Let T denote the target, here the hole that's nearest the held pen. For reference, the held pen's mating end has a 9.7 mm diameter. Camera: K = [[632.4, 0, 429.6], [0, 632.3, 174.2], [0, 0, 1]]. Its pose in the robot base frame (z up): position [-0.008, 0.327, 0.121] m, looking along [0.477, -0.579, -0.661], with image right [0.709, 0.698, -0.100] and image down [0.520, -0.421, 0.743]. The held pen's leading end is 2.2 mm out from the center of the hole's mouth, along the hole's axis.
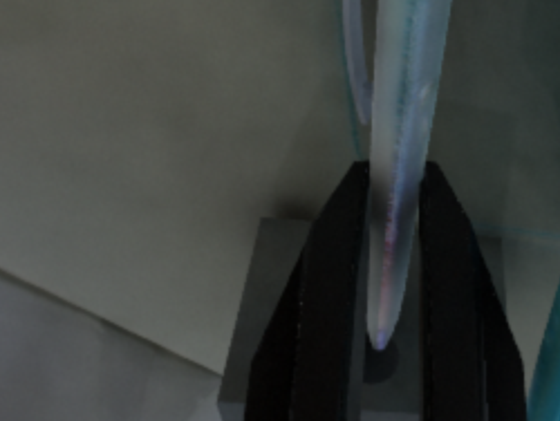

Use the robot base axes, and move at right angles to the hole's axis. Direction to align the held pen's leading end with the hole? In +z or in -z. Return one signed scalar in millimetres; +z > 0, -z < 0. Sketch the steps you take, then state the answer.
Move right ≈ -1.5 mm, along [0.79, 0.61, -0.04]
Move away from the camera ≈ -2.7 mm, along [-0.03, -0.03, -1.00]
z: -1.5 × -0.04 + -2.7 × -1.0 = 2.8 mm
Answer: +2.8
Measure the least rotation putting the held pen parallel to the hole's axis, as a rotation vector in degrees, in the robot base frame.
[3, 2, -1]
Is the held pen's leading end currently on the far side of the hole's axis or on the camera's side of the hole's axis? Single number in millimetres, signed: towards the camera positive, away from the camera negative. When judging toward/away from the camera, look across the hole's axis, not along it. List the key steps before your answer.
Leading end at (378, 344), hole at (371, 357)
Gap along the axis ≈ 2.2 mm
Pushed straight in, it lands at (378, 348)
Its miss has a component of 9.4 px away from the camera
Scale that way ≈ 3.48 px/mm
Offset = 9.4 / 3.48 = 2.7 mm
Answer: -2.7
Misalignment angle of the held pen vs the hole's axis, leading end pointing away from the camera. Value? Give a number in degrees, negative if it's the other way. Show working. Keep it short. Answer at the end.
If it were straight, the held pen would be seen about 26° from end-on
It's seen about 29° from end-on
Its rear end leans 29 - 26 = 3° away from the camera, so its leading end points towards the camera
Answer: -3
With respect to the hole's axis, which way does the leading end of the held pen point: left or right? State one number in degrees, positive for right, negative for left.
+1
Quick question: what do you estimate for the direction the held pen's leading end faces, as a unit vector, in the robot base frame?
[0.62, -0.78, 0.06]
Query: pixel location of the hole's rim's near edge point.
(368, 384)
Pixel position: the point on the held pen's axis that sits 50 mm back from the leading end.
(391, 226)
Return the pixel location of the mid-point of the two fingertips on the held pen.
(395, 165)
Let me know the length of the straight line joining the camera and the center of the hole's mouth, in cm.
17.8 cm
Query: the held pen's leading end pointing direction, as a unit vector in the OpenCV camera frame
[-0.11, 0.70, 0.71]
